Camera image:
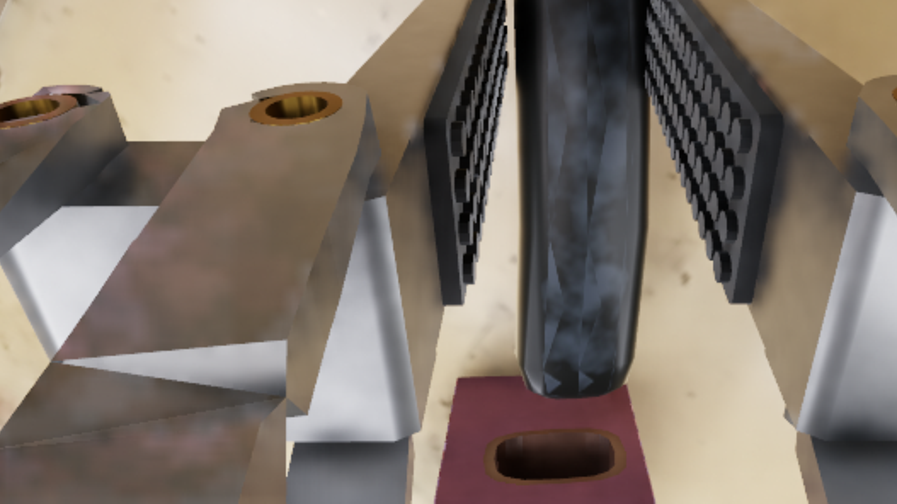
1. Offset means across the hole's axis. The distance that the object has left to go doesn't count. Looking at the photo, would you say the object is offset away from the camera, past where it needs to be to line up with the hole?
Yes

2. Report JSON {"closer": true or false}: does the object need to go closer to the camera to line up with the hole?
{"closer": true}

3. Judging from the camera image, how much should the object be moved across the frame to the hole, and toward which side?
4.6 mm toward the left

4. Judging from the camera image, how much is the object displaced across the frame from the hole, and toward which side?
4.6 mm toward the right

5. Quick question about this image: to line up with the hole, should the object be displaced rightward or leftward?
It should be displaced leftward.

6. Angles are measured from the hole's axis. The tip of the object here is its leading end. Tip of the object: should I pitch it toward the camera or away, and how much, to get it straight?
Toward, 4.7°
